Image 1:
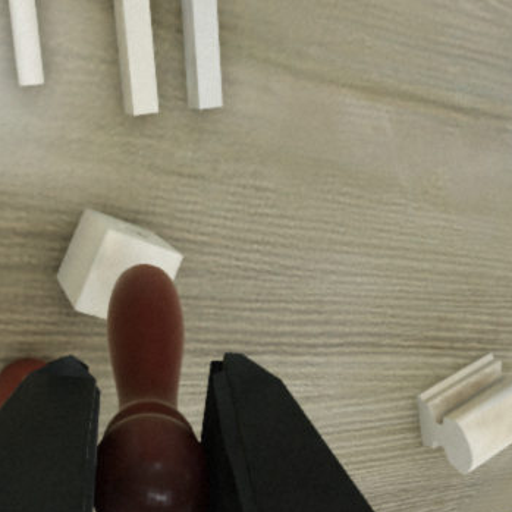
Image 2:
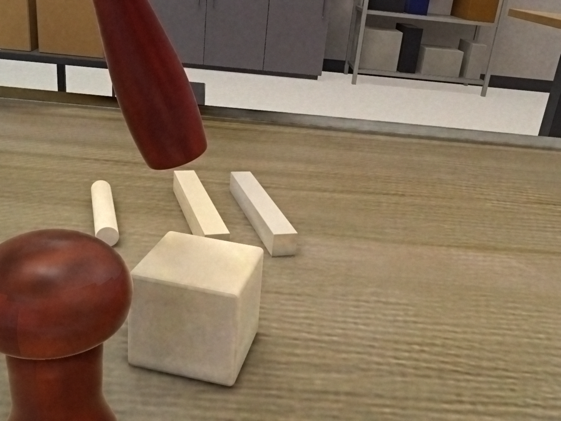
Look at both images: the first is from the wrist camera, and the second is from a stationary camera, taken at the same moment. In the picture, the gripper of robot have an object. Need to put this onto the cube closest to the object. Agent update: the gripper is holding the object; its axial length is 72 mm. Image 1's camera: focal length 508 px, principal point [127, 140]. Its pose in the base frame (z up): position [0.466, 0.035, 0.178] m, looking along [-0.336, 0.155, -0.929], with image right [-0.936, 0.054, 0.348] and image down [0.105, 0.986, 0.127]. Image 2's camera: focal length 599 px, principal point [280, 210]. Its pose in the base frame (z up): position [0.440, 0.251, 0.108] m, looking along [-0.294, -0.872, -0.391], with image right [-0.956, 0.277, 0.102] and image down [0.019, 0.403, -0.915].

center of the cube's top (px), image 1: [131, 282]
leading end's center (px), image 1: [144, 292]
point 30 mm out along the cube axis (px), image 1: [170, 325]
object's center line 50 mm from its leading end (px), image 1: [148, 415]
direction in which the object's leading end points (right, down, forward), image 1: [0.02, -0.14, 0.99]
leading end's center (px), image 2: [178, 156]
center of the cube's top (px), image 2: [200, 258]
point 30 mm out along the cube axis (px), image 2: [206, 154]
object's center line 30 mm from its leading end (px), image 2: [136, 46]
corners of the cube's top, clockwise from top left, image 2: [168, 228], [265, 246], [238, 294], [126, 272]
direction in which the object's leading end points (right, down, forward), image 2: [0.26, 0.85, 0.46]
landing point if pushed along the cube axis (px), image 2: [174, 243]
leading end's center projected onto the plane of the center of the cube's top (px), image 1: [113, 259]

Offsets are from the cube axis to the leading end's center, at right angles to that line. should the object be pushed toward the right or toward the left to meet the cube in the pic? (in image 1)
toward the right

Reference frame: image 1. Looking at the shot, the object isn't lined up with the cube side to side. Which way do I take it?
Right

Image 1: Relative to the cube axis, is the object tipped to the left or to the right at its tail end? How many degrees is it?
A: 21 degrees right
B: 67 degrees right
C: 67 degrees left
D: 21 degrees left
D

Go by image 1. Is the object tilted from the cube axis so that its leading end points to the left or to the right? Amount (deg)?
right, 21 degrees

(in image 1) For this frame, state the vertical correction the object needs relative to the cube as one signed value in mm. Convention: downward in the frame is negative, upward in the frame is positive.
-9.0 mm

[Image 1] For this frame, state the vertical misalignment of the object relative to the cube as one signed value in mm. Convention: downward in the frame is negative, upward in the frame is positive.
+9.0 mm

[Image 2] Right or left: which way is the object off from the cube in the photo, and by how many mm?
Left, 7.2 mm
